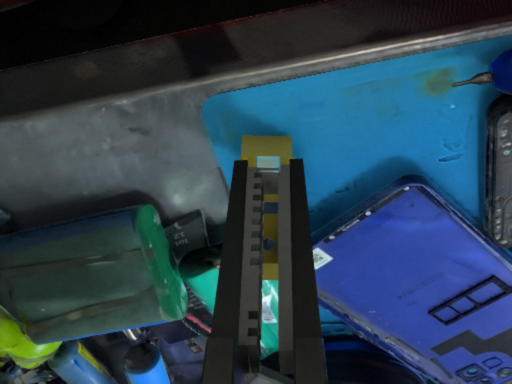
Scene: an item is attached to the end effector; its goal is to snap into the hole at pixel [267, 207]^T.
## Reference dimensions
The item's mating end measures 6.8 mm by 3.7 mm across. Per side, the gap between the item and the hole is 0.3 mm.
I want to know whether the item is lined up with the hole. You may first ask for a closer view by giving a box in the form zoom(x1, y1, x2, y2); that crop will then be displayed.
zoom(190, 120, 360, 290)
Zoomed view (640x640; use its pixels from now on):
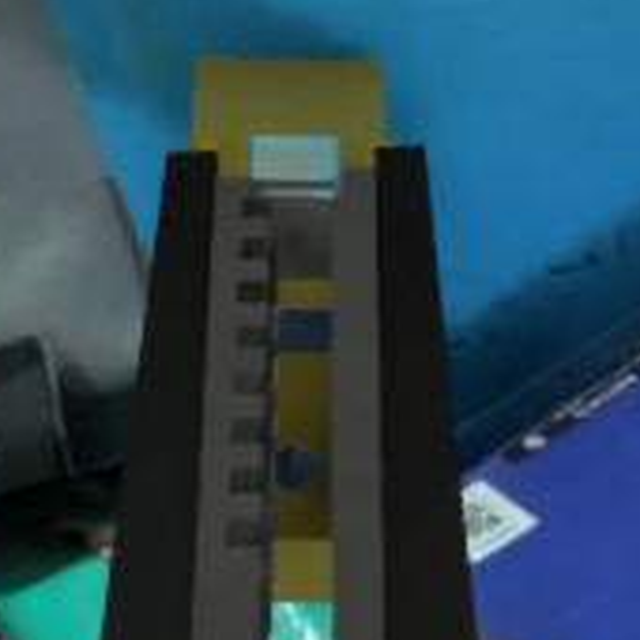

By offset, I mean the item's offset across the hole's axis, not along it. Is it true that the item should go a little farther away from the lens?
Yes

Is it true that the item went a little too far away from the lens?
No
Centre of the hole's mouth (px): (293, 330)
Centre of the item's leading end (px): (301, 262)
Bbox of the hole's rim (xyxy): [248, 308, 337, 353]
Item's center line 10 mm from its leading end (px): (303, 180)
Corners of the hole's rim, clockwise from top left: (249, 308), (337, 310), (337, 353), (248, 351)
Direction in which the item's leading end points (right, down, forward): [0.00, 0.57, 0.82]
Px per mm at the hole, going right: 11.9
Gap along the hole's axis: 21.9 mm
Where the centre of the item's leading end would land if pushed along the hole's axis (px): (292, 416)
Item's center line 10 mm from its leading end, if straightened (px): (305, 180)
